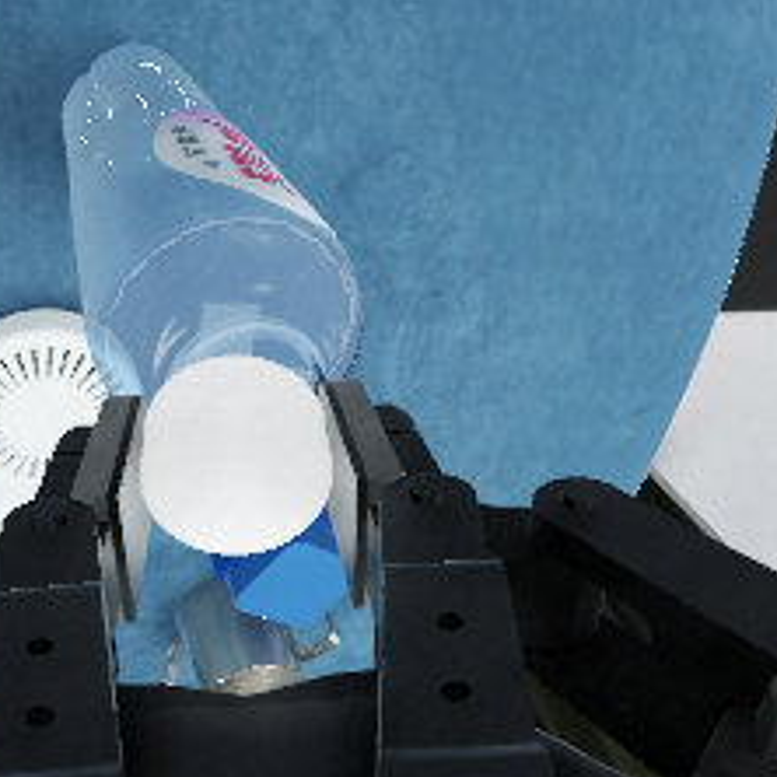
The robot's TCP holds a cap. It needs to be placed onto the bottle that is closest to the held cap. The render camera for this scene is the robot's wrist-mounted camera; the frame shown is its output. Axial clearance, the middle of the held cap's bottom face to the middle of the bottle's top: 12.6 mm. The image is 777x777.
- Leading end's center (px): (234, 436)
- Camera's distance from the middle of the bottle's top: 15.2 cm
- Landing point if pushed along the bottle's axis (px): (220, 397)
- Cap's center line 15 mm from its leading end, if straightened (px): (255, 491)

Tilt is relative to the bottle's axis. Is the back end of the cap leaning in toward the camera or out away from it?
toward

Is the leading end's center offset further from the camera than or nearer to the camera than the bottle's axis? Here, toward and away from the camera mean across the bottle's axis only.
Nearer

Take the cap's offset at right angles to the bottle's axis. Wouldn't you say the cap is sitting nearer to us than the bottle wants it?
Yes
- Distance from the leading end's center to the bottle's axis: 5.4 mm
